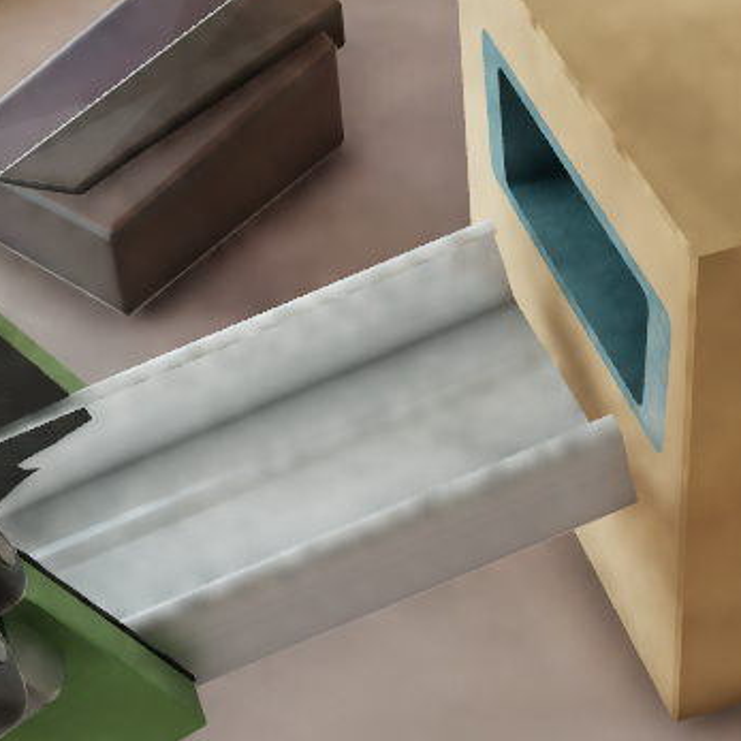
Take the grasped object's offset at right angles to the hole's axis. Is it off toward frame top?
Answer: No

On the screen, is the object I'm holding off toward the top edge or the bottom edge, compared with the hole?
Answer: bottom

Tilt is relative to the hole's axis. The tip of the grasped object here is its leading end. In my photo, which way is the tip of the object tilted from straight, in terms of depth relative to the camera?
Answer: Toward the camera

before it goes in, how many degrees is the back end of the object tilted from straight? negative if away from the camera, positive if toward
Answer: -7°

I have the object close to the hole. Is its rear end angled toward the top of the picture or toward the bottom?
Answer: Bottom

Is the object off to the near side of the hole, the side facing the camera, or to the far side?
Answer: far

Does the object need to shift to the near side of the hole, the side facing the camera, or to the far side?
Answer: near
